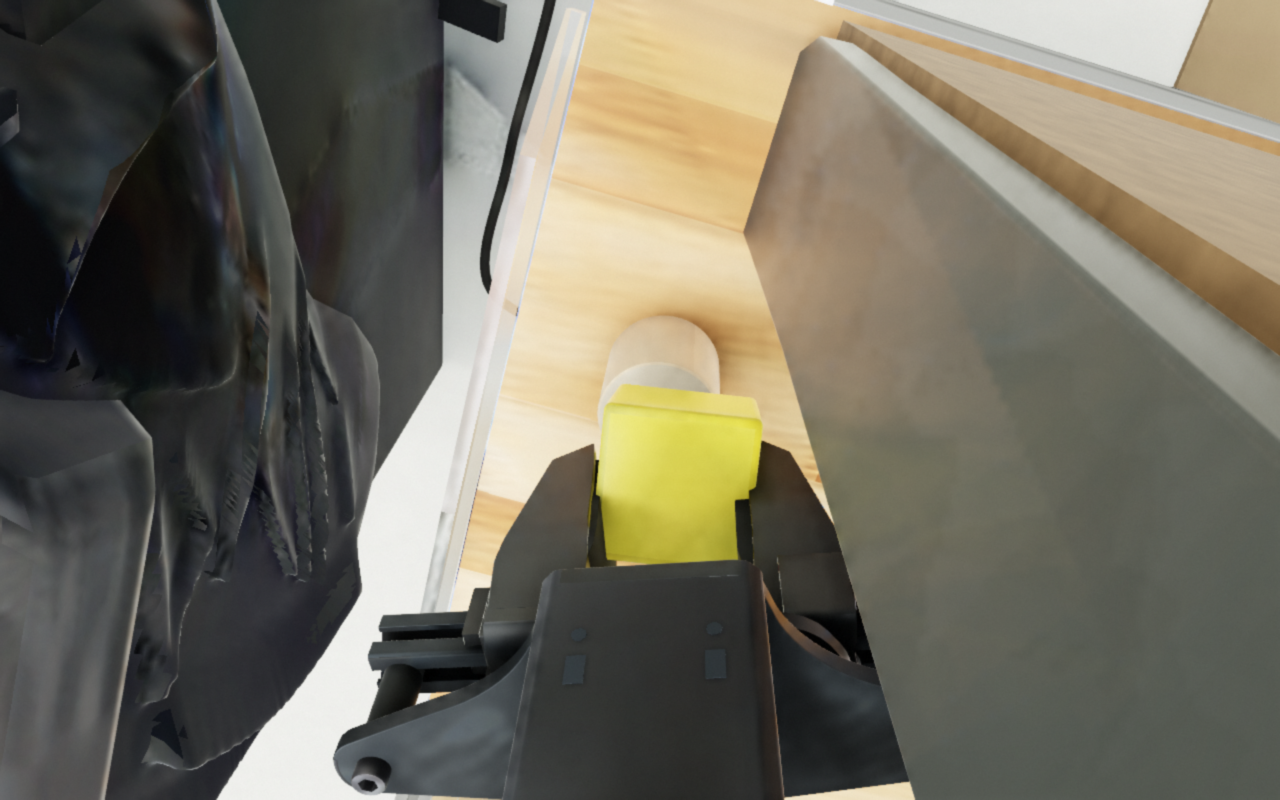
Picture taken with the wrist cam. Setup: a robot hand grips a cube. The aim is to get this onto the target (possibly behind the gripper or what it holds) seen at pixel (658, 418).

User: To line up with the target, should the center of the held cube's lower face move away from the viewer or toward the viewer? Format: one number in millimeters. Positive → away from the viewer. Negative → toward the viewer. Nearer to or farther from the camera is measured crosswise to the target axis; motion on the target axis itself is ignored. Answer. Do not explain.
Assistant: 1.7
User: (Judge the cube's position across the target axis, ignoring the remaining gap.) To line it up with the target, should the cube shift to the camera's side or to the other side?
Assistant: the other side
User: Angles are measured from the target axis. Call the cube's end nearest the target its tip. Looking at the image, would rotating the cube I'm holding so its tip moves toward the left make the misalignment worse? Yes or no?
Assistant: No
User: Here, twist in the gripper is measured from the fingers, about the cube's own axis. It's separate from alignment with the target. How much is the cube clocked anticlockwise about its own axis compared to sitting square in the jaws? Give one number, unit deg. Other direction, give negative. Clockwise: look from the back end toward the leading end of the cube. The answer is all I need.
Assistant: -10
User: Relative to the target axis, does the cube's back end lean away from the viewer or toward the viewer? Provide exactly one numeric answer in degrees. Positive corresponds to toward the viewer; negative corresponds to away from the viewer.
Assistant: 18
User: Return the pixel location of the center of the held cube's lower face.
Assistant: (680, 458)
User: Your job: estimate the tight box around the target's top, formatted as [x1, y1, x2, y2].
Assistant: [597, 362, 720, 471]
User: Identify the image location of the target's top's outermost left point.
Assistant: (596, 414)
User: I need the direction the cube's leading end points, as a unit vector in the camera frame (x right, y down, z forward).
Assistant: [0.08, -0.15, 0.98]
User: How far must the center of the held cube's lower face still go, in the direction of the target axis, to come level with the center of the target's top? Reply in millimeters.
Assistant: 20.3 mm
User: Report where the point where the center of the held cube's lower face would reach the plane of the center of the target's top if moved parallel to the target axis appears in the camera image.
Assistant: (682, 414)
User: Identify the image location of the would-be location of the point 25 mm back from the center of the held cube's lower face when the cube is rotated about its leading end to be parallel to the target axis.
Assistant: (677, 525)
